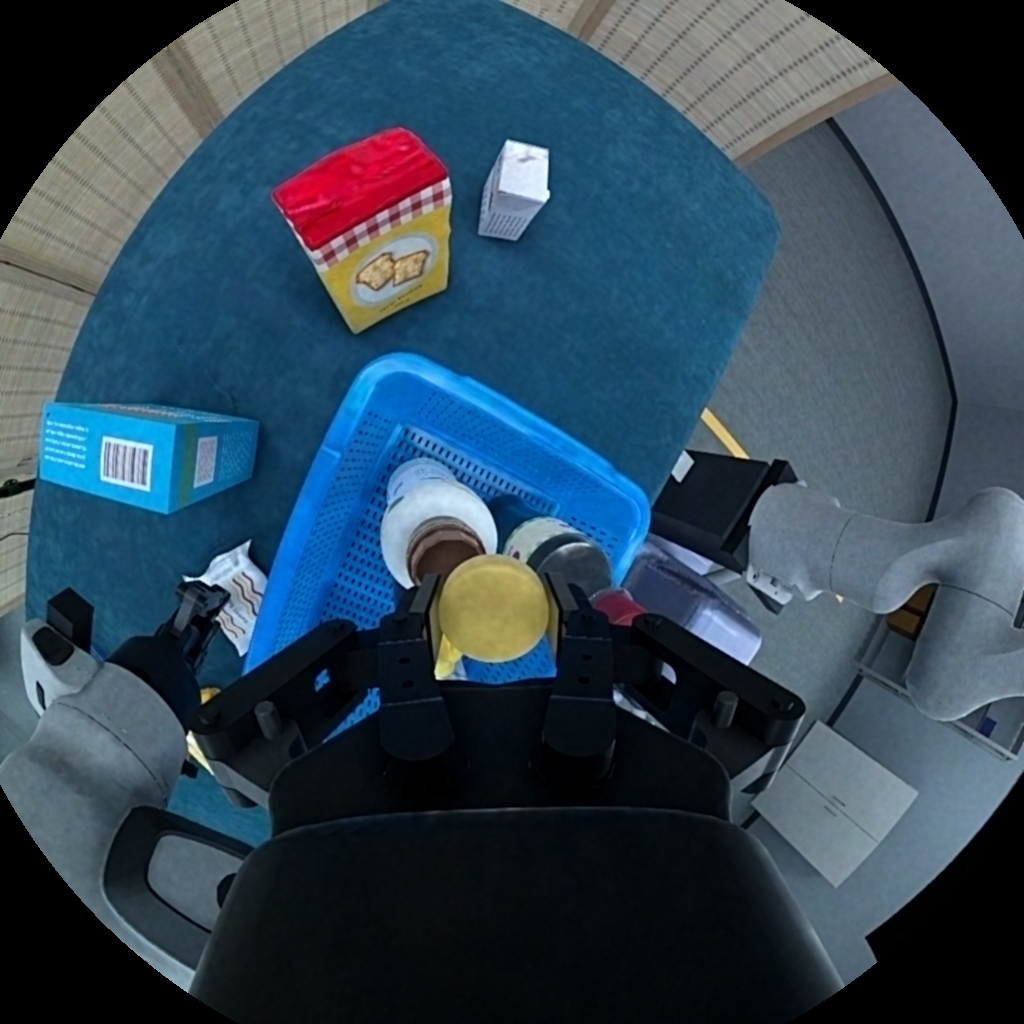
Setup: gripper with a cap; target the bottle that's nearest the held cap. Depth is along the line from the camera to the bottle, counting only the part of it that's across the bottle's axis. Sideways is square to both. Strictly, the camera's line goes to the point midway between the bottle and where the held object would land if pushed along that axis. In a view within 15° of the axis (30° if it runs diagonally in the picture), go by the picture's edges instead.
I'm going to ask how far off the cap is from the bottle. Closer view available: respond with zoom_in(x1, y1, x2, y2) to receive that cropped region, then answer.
zoom_in(330, 460, 560, 690)
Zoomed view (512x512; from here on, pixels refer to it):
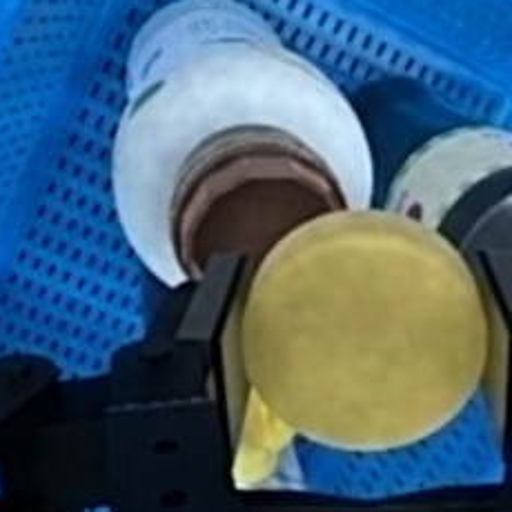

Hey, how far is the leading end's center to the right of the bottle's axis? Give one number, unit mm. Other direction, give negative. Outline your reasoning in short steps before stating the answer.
Leading end at (364, 315), bottle at (269, 252)
Gap along the axis ≈ 26.9 mm
Pushed straight on, it lands at (333, 260)
Its miss has a component of 54.3 px right
Scale that way ≈ 4.96 px/mm
Offset = 54.3 / 4.96 = 10.9 mm
Final answer: 10.9

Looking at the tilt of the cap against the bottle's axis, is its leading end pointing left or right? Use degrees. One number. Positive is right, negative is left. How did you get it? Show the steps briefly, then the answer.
Leading end at (364, 315)
10 mm back along its center line: (364, 341)
If it were straight, that would be at (378, 340)
The difference has a component of 12.9 px left
At about 6.04 px/mm, that's 12.9 / 6.04 = 2.1 mm
Its rear end leans asin(2.1 / 10) = 12° that way, so its leading end points right
Final answer: 12

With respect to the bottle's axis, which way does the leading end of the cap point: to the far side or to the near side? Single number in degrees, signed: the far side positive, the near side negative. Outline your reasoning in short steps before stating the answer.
Leading end at (364, 315)
10 mm back along its center line: (364, 341)
If it were straight, that would be at (378, 340)
The difference has a component of 4.9 px to the near side
At about 5.2 px/mm, that's 4.9 / 5.2 = 0.9 mm
Its rear end leans asin(0.9 / 10) = 5° that way, so its leading end points to the far side
Final answer: 5

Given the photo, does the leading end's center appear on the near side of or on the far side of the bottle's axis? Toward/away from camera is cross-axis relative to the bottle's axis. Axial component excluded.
Far side

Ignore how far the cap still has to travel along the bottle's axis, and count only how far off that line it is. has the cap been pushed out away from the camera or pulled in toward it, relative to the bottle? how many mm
pushed out away from the camera, 7.4 mm

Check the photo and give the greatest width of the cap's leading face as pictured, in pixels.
229 px

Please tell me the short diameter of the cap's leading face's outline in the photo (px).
205 px

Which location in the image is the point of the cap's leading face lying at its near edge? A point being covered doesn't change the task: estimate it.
(320, 214)

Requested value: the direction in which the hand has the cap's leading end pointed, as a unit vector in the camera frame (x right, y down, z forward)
[-0.04, -0.21, 0.98]

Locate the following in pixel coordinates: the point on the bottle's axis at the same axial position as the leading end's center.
(290, 308)
